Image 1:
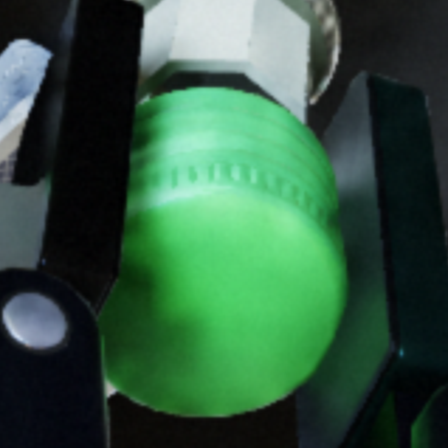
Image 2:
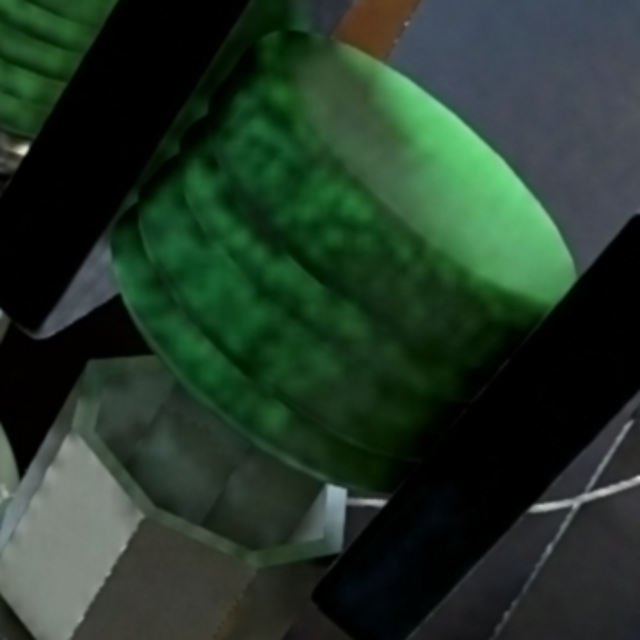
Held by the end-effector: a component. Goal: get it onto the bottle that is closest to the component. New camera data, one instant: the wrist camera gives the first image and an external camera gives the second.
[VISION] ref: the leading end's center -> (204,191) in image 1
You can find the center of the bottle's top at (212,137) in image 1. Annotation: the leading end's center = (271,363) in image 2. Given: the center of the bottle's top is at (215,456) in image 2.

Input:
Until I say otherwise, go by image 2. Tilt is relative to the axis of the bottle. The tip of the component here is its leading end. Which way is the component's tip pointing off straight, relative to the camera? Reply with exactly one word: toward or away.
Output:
toward

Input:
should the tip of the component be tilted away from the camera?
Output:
yes

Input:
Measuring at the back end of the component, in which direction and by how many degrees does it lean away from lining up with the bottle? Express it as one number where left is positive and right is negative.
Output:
-7°

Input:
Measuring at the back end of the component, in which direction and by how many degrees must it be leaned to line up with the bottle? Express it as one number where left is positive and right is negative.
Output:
+7°

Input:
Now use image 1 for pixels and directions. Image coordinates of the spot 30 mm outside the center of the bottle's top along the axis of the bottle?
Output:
(181,363)

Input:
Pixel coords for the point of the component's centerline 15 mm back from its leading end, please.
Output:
(210,295)

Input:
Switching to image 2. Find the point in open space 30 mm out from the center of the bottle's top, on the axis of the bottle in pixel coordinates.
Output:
(438,94)

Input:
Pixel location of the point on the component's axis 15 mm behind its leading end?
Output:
(410,191)

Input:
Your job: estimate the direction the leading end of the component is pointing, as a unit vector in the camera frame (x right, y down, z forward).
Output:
[-0.65, 0.63, 0.42]

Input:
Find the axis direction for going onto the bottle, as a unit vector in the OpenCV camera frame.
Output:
[-0.56, 0.64, 0.53]

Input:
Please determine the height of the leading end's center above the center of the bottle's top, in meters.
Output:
0.0083 m

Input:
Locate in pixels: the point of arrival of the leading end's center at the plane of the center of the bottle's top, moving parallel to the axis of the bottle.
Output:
(214,455)

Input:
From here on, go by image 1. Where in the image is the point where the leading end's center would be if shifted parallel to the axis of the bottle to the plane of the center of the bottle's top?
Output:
(211,136)
